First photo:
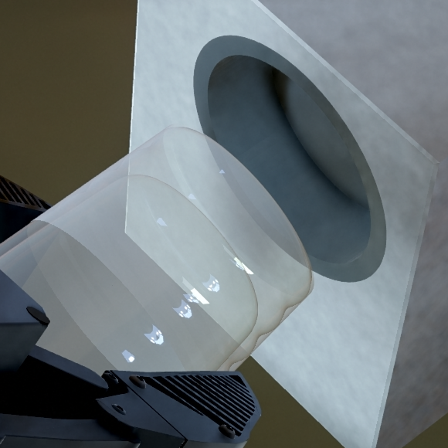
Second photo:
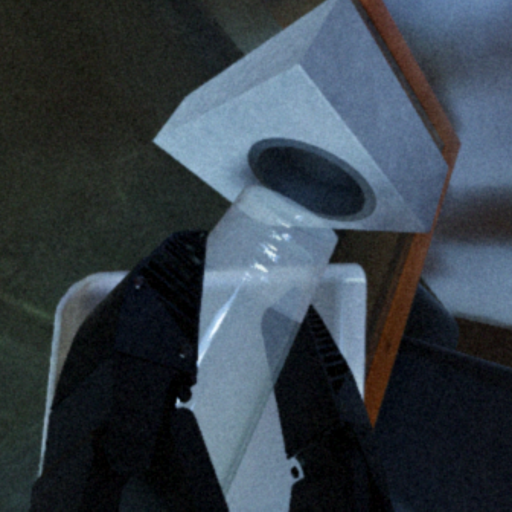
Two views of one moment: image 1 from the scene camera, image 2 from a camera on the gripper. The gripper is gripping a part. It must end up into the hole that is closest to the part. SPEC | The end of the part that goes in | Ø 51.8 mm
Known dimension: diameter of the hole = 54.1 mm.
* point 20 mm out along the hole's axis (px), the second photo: (291, 221)
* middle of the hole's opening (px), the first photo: (287, 160)
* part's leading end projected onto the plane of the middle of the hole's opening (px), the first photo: (289, 175)
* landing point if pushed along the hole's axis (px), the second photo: (303, 187)
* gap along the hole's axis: 15 mm
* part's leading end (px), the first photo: (241, 208)
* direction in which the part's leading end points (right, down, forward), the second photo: [0.50, -0.84, 0.22]
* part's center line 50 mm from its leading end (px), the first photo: (74, 350)
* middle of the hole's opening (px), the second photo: (308, 185)

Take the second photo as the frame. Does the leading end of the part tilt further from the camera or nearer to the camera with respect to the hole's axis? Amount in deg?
nearer, 9°

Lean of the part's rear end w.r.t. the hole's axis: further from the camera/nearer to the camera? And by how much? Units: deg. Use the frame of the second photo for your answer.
further, 9°

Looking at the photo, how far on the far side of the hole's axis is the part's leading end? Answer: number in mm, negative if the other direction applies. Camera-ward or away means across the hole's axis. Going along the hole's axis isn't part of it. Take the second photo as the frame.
4

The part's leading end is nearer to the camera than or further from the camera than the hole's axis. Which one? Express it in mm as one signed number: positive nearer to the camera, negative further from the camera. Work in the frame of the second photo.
-4
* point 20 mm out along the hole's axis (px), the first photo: (220, 205)
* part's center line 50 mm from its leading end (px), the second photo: (233, 311)

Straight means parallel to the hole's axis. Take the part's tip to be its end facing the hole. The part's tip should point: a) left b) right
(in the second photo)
a
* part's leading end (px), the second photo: (291, 213)
